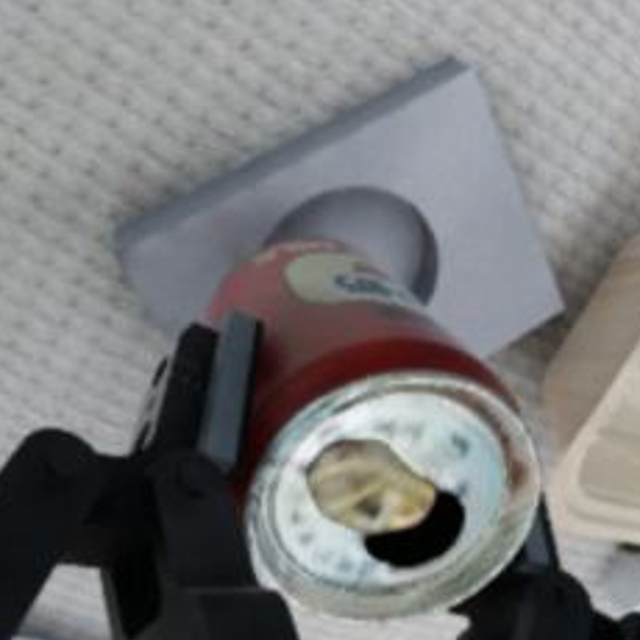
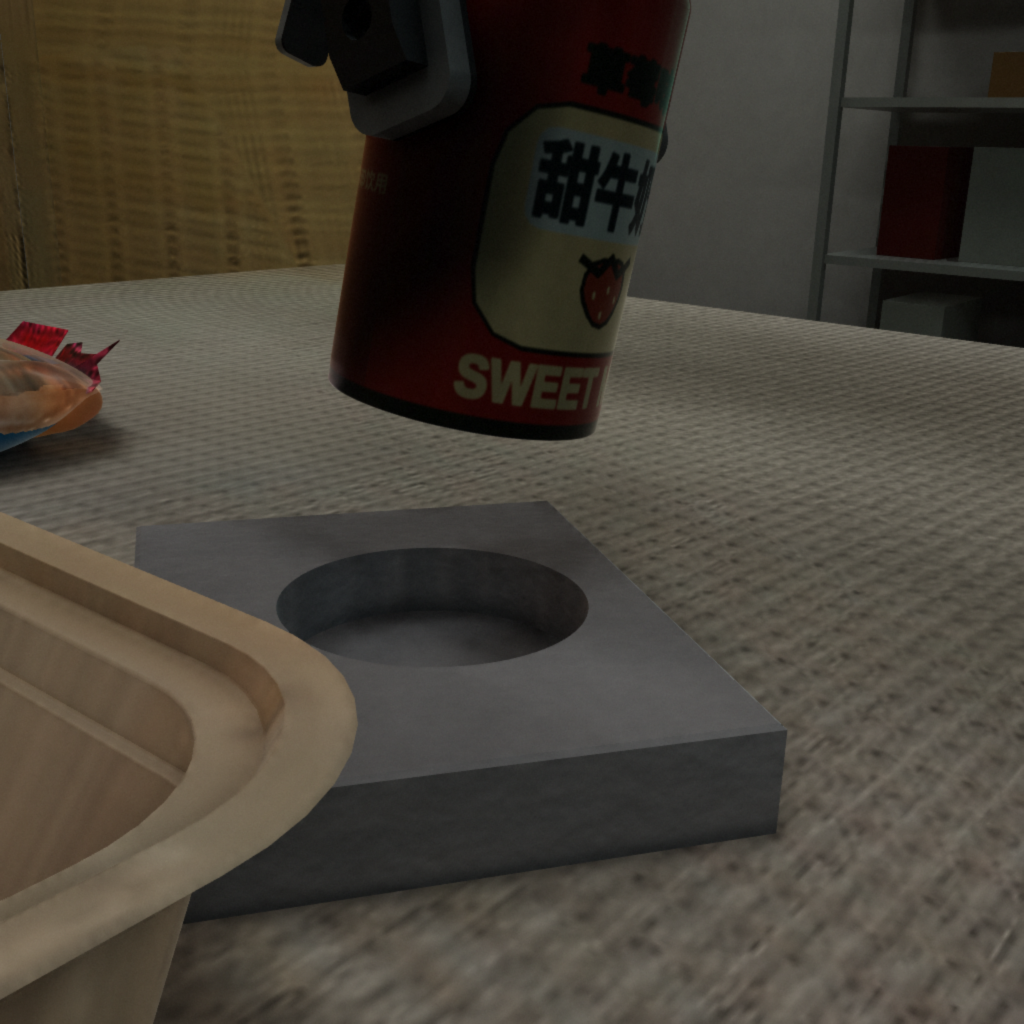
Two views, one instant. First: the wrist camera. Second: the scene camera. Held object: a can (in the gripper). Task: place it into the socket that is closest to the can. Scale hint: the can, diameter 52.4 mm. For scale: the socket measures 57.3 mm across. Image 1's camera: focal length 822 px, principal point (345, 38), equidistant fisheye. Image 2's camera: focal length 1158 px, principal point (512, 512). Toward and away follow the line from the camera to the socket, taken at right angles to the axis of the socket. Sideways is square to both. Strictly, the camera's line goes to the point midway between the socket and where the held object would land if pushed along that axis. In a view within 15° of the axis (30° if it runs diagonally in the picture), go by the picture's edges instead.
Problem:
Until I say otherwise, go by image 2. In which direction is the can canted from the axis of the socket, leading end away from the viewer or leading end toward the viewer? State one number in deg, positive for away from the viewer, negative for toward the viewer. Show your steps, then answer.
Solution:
If it were straight, the can would be seen about 77° from end-on
It's seen about 79° from end-on
Its back end leans 79 - 77 = 2° away from the viewer, so its leading end points toward the viewer
Final answer: -2
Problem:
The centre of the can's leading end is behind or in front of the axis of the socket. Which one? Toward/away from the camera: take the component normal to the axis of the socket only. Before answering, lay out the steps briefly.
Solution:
Image 2: leading end at (462, 403), socket at (433, 599)
Image 1: leading end at (306, 334), socket at (348, 277)
Let g be the gap along the axis, d the offset away from image 2's camera, and s the offset to the right in image 2
s ≈ 5.1 mm
In image 2 it looks 37.9 mm out along the axis: 0.93 g + 0.38 d = 37.9
In image 1 it looks -17.2 mm across the axis (right is positive): -0.95 d + 0.32 s = -17.2
Solving: g = 32.7 mm, d = 19.8 mm
Final answer: Behind
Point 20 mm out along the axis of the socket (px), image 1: (368, 307)
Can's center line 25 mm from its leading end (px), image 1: (325, 371)
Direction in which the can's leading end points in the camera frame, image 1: [-0.21, 0.01, 0.98]
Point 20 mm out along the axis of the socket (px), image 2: (434, 496)
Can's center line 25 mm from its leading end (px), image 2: (487, 274)
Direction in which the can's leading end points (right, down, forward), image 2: [-0.20, 0.94, 0.27]
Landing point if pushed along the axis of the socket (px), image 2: (460, 562)
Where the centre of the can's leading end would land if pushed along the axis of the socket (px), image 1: (280, 281)
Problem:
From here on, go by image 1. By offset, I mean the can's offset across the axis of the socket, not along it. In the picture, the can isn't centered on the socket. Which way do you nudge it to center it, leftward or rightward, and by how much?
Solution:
Rightward, 18.0 mm
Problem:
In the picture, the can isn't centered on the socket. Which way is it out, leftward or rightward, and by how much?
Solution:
Leftward, 18.0 mm
